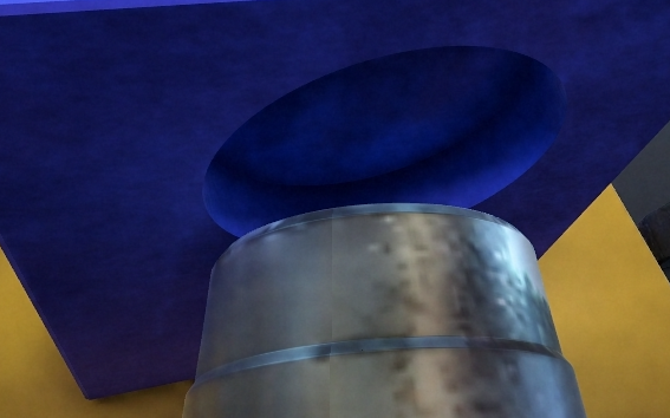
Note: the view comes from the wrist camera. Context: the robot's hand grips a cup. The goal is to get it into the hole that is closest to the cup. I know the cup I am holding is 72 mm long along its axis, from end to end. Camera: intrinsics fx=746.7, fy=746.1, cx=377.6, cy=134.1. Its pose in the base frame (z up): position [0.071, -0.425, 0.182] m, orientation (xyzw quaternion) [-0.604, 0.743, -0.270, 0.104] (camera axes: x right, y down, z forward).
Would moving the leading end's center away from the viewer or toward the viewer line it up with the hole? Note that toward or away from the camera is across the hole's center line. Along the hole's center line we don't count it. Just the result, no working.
toward
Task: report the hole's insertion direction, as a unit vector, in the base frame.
[1.00, 0.00, 0.00]
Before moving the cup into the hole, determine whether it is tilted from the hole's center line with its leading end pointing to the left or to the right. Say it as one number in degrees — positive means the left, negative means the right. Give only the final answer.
-11.0
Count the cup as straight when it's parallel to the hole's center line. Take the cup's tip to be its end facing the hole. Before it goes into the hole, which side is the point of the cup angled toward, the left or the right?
It's angled toward the right.
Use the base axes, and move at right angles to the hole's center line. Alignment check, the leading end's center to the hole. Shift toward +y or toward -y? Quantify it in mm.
1.4 mm -y
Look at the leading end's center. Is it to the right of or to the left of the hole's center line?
left
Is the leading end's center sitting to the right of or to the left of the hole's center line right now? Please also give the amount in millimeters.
6.1 mm left
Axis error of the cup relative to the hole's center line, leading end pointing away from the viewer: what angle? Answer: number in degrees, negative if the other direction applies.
-1.0
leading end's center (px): x=372, y=261
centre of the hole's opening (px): x=389, y=166
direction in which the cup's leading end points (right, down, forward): [-0.06, -0.88, 0.46]
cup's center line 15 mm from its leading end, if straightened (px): x=398, y=358
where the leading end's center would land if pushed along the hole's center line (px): x=361, y=219
